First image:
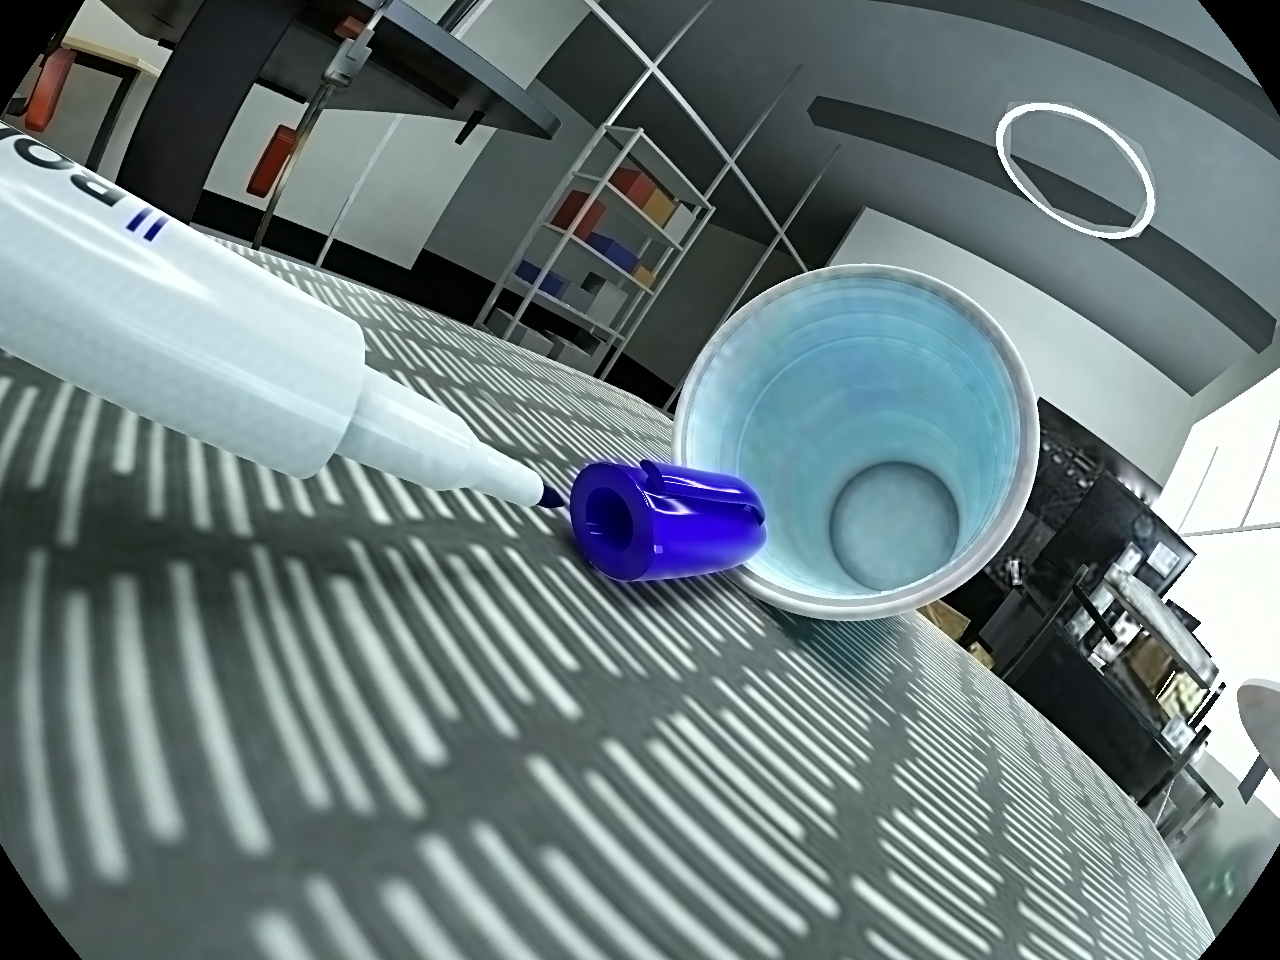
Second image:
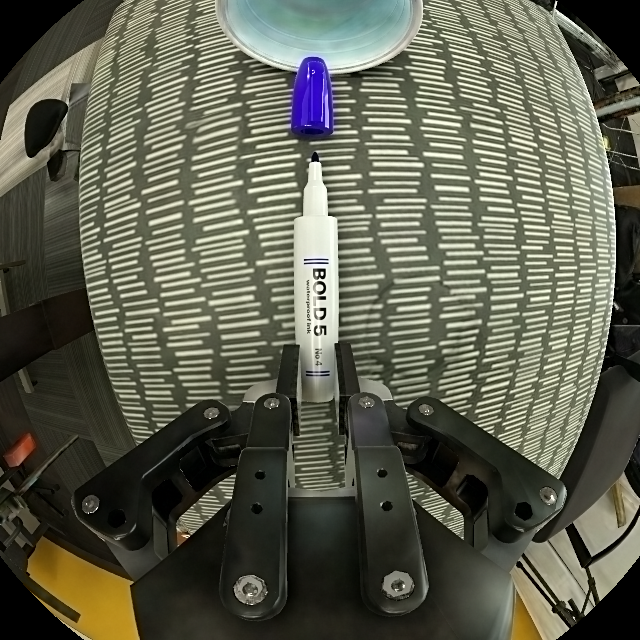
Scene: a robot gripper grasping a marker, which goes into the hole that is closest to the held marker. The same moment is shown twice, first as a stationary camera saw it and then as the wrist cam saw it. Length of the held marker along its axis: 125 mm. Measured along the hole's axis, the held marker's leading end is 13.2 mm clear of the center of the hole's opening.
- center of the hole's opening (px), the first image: [609, 519]
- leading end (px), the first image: [563, 503]
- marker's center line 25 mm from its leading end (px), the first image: [425, 442]
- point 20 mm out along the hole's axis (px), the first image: [511, 511]
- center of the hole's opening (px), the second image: [312, 131]
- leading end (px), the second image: [315, 151]
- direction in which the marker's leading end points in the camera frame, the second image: [-0.01, -1.00, -0.06]
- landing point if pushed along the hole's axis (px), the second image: [315, 129]
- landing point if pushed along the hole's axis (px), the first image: [623, 510]

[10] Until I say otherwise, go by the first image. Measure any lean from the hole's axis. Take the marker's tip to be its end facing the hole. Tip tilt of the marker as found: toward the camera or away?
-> As found, the tip is tilted 8.0° away from the camera.

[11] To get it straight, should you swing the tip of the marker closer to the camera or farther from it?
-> closer

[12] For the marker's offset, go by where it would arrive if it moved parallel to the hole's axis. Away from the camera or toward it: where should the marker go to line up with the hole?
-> Away from it

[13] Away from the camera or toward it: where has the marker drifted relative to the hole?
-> Toward it
